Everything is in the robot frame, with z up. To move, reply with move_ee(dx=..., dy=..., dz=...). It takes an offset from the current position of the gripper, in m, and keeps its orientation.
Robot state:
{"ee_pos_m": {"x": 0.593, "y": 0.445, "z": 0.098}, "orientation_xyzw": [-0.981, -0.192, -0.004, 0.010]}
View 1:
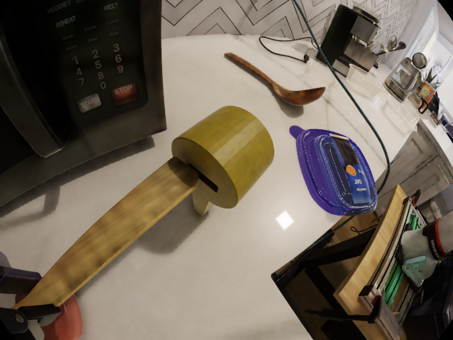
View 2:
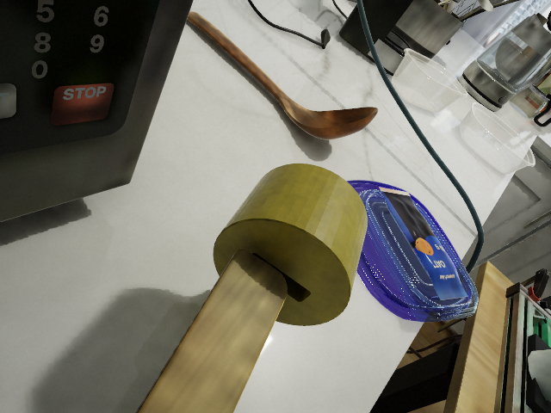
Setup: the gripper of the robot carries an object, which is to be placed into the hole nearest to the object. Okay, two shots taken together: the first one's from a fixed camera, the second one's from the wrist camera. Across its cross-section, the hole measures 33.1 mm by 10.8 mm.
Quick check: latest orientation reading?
[-0.981, -0.192, -0.004, 0.010]
